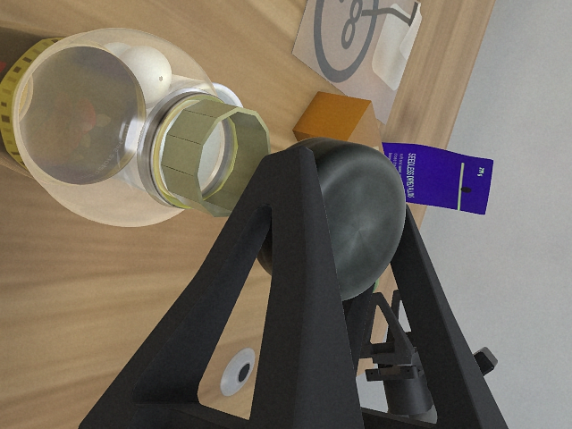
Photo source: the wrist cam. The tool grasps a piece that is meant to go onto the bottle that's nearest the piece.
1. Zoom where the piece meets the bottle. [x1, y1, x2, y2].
[160, 50, 450, 340]
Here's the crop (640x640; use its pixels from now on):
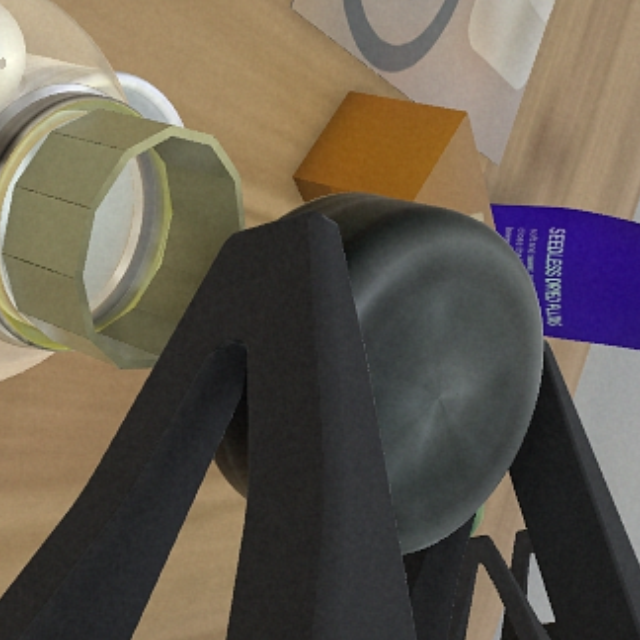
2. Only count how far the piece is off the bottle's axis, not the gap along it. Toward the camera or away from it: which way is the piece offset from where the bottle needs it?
Toward
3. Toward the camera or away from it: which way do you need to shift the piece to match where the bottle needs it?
Away
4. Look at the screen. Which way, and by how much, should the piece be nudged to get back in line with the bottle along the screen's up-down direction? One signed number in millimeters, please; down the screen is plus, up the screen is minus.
-7 mm
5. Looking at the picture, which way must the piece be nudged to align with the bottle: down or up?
Up
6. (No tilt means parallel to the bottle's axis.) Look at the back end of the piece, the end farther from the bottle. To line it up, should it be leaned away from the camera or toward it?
Away
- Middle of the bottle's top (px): (168, 252)
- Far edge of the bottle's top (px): (236, 276)
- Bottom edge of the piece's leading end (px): (282, 514)
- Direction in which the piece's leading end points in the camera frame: [-0.60, -0.24, 0.76]
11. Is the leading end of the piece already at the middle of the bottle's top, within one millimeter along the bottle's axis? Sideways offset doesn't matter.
No
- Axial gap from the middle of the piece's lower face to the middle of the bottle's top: 32 mm
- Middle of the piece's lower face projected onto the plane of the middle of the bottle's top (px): (150, 294)
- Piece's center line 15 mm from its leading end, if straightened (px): (440, 394)
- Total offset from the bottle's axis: 7 mm
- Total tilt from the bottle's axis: 18°
